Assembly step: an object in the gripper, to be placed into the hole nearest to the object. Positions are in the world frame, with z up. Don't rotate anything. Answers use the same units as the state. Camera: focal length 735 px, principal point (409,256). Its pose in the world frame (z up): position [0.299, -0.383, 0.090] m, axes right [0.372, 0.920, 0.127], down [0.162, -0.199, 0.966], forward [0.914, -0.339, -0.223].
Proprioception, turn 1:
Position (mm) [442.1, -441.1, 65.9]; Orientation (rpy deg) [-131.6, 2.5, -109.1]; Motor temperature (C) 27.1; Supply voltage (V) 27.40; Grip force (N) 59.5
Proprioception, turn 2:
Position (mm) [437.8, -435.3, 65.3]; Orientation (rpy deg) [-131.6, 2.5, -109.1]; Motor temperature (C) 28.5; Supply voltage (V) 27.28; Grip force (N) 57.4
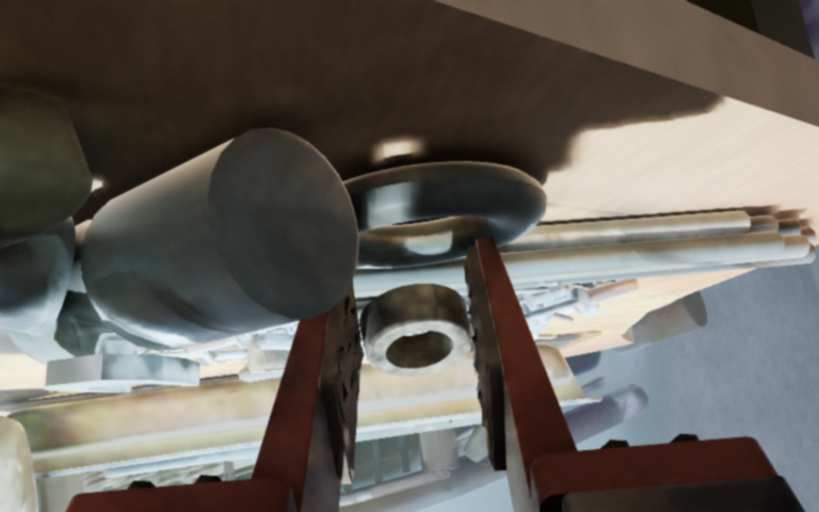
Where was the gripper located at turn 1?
[442.1, -441.1, 65.9]
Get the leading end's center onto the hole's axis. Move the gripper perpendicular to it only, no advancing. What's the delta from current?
[-7.1, 6.7, 0.0]
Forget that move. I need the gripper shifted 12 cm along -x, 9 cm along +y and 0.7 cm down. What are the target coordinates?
[317.8, -345.3, 58.3]
